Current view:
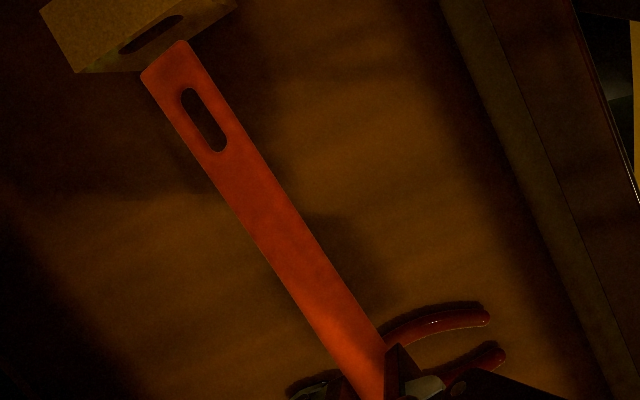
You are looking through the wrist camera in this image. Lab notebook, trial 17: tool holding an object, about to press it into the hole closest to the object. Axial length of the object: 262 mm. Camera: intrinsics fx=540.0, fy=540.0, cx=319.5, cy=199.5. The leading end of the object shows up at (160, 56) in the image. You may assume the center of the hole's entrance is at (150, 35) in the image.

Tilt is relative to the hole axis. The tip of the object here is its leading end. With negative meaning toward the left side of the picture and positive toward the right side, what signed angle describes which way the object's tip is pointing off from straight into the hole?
-4°

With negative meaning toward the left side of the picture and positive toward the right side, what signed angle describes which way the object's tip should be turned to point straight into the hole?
+4°

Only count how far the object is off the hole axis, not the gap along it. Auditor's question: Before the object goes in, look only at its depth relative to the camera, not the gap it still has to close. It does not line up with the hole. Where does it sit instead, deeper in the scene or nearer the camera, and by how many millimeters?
Nearer the camera, 7.1 mm

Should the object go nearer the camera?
No

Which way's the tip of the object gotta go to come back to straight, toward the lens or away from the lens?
Toward

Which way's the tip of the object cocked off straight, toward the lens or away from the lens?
Away
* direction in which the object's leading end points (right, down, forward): [-0.55, -0.83, 0.01]
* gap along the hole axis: 10.3 mm
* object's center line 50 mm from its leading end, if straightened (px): (228, 178)
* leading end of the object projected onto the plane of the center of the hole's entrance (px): (146, 30)
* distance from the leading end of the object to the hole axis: 7.1 mm
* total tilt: 8°
